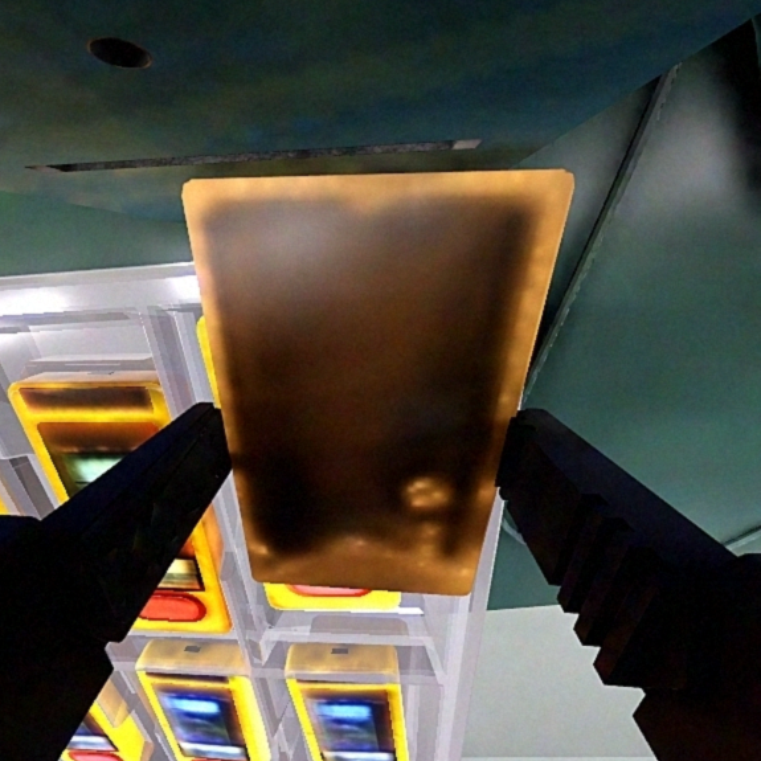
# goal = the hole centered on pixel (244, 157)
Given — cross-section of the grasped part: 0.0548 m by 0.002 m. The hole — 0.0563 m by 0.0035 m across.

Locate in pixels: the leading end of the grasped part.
(369, 175)
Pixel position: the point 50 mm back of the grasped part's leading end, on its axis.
(362, 466)
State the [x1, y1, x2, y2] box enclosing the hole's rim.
[44, 140, 458, 171]
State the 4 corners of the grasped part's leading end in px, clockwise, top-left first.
(180, 179), (577, 168), (569, 171), (186, 181)
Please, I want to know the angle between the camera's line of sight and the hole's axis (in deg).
77 deg
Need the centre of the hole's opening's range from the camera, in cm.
5.9 cm
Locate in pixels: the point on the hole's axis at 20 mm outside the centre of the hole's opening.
(262, 307)
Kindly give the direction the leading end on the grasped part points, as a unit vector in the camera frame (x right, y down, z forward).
[-0.01, -0.90, -0.44]
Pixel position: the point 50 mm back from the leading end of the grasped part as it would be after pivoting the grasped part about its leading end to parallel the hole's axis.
(367, 472)
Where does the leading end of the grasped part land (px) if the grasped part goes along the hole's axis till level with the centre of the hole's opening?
(369, 153)
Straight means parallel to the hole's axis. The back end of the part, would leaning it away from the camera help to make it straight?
No
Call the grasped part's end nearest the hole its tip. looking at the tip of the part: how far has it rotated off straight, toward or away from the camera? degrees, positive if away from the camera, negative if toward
-2°
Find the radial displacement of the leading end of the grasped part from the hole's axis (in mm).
17.2 mm
